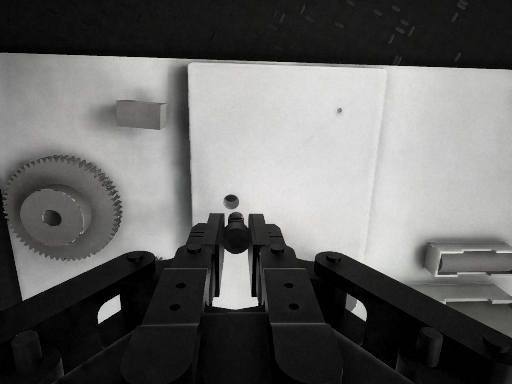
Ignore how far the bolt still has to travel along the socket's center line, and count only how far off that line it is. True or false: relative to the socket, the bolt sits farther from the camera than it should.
True
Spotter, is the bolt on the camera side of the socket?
No
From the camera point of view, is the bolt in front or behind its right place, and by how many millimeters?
Behind, 3.2 mm
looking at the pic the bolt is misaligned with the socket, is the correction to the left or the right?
to the left
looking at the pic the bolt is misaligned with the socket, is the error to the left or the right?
to the right
